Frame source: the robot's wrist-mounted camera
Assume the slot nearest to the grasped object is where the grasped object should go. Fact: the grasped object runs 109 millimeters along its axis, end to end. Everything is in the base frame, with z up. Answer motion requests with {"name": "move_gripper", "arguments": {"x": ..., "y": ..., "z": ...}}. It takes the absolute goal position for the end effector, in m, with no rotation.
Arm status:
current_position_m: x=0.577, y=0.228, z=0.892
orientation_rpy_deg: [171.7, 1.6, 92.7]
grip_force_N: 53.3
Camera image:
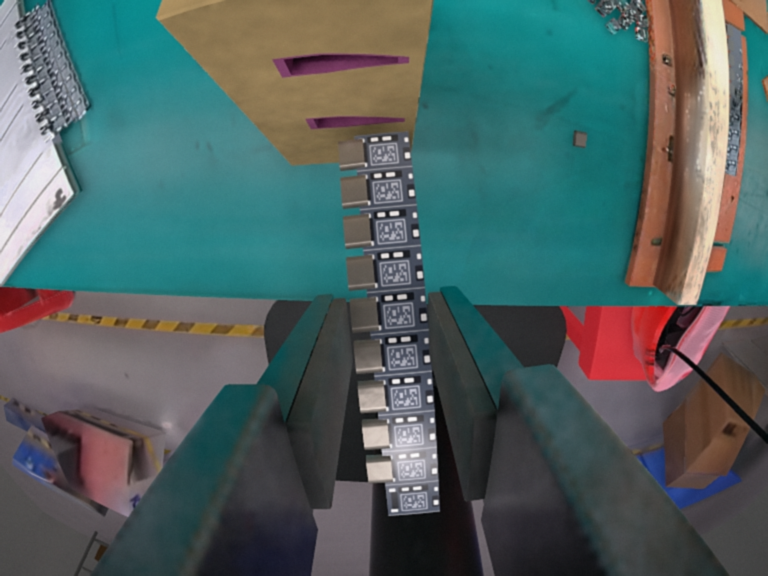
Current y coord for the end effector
0.228
